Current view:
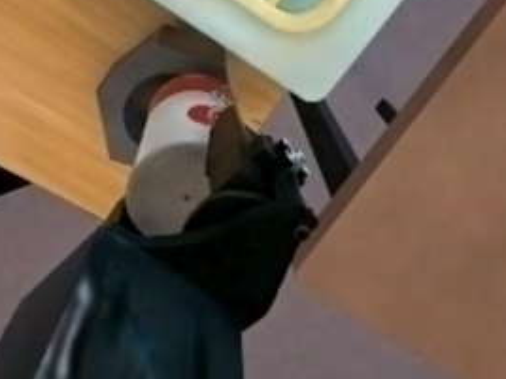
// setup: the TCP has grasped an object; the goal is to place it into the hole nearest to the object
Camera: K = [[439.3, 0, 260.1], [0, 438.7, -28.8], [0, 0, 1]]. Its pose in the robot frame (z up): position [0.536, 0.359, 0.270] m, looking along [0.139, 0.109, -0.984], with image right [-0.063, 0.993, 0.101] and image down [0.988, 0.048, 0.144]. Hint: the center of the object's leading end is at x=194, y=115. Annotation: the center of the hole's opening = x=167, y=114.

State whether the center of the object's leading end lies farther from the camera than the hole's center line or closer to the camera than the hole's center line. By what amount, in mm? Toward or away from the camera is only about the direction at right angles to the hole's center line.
closer, 10 mm
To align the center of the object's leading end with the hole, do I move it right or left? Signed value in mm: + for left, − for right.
+14
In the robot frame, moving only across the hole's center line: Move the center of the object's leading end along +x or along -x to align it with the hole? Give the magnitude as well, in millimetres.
+x, 8 mm
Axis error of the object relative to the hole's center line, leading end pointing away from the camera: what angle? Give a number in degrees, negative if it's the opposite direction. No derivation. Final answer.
-4
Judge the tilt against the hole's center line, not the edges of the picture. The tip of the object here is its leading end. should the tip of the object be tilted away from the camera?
yes
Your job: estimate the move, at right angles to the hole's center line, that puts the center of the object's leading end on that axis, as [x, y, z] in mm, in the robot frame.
[7.9, -14.8, 0.0]
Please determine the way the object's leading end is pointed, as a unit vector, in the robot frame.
[-0.07, 0.00, -1.00]
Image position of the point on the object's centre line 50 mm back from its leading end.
x=188, y=182
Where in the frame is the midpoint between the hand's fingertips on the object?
x=189, y=174
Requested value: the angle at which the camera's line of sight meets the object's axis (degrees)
31°
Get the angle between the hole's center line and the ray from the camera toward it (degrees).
27°
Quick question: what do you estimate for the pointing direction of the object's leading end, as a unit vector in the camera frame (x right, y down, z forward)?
[-0.10, -0.22, 0.97]
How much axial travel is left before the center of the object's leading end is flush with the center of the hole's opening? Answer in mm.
16 mm
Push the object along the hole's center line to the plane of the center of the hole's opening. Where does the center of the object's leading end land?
x=195, y=101
